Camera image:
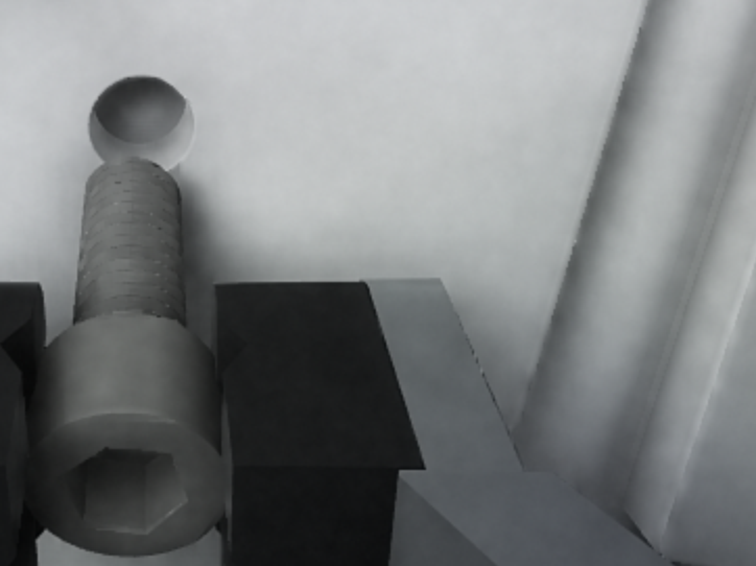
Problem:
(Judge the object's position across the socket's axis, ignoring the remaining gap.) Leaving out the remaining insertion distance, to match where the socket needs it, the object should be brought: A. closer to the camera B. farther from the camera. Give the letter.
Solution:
A
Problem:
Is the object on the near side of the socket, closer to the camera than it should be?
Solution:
No
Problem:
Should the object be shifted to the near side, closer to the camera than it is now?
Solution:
Yes
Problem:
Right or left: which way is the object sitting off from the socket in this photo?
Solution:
left
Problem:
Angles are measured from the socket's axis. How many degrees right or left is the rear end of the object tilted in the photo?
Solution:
2.5° left.
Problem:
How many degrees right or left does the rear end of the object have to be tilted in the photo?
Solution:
2.5° right.
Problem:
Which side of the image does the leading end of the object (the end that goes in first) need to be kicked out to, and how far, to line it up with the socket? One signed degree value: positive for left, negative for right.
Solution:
2.5°
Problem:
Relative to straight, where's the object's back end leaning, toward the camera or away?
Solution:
It's leaning away from the camera.
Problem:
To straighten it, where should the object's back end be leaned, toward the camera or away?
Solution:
It should be leaned toward the camera.
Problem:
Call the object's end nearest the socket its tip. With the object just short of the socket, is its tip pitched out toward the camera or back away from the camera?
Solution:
Out toward the camera
